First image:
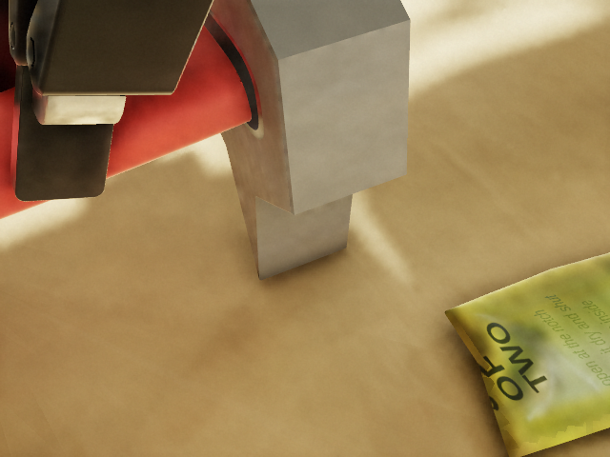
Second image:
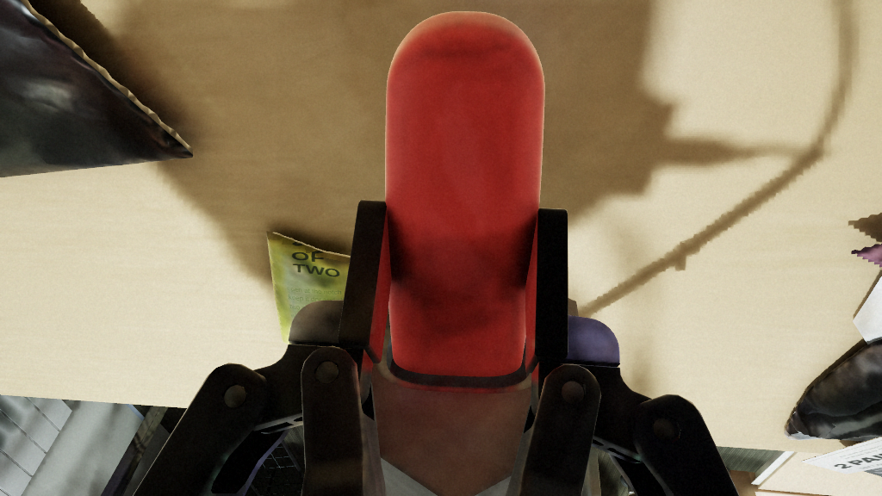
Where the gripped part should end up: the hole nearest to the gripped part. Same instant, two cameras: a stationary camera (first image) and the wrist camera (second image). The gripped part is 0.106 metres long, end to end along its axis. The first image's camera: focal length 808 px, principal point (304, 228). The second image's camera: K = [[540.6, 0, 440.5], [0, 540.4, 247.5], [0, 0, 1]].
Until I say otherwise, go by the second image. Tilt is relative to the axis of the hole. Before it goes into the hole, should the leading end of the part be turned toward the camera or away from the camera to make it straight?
away
